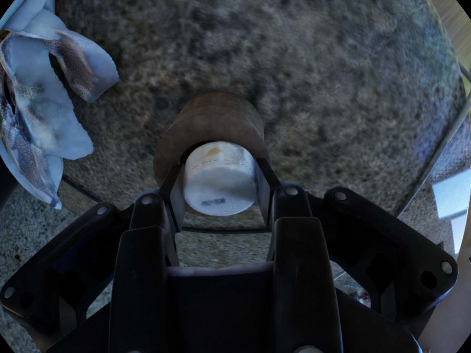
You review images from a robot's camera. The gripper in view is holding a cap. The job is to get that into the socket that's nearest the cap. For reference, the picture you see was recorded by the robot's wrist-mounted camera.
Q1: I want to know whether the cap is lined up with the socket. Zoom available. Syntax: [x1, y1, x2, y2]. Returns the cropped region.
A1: [120, 50, 290, 220]
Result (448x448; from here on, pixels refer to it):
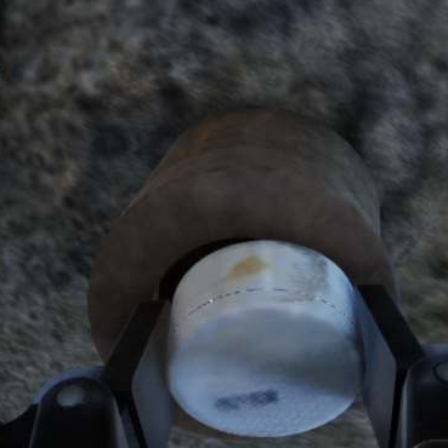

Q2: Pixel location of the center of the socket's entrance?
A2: [242, 325]

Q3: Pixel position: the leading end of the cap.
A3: [264, 316]

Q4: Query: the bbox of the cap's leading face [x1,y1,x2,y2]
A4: [171, 239, 356, 377]

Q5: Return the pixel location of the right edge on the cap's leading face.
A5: [355, 317]

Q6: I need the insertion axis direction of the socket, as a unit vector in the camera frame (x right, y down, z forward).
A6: [-0.08, -0.52, 0.85]

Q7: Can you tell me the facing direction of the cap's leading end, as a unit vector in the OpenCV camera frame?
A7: [-0.07, -0.70, 0.71]

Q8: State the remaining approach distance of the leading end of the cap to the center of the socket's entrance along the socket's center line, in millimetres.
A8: 4.9 mm

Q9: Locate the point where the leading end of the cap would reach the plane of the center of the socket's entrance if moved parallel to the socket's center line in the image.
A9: [264, 306]

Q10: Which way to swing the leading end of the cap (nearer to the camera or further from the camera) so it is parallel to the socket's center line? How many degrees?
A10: further, 13°

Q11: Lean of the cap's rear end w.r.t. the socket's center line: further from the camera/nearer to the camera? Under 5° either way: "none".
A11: further

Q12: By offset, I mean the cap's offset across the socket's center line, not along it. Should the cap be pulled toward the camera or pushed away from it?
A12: pushed

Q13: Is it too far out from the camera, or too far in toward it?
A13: Too far in toward the camera, 5.2 mm.
